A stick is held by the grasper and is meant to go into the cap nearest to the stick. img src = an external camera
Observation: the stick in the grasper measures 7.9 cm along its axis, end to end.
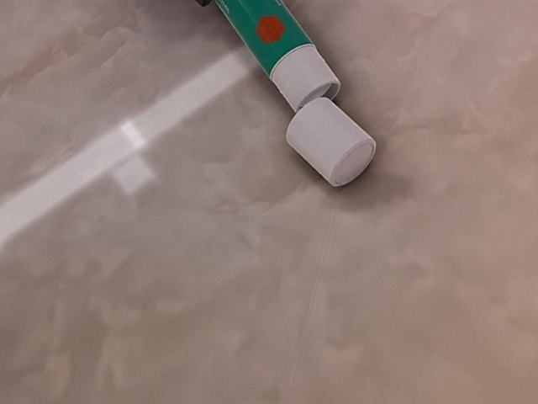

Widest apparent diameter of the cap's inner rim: 57 px
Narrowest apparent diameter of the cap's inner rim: 27 px
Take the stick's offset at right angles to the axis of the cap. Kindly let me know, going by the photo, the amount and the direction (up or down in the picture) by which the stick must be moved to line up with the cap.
Down, 7.6 mm
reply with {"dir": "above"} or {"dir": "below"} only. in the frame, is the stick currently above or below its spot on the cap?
{"dir": "above"}
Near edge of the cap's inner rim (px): [298, 112]
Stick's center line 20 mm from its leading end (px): [287, 55]
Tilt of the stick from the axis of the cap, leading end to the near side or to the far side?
Far side
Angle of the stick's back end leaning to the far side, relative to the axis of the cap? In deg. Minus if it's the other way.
-8
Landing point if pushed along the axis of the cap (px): [330, 109]
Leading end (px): [319, 99]
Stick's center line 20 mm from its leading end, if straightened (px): [282, 66]
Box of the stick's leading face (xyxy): [296, 81, 341, 116]
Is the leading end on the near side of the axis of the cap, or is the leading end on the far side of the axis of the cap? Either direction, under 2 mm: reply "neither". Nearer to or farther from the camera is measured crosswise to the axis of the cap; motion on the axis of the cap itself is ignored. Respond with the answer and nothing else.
Far side
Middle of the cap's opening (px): [309, 121]
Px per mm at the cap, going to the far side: 1.5
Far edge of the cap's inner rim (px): [319, 130]
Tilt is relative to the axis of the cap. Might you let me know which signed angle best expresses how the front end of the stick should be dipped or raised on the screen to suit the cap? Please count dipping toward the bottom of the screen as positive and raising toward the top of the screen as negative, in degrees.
-11°
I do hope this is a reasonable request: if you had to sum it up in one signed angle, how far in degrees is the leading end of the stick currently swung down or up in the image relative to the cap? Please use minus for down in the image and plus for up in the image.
-11°
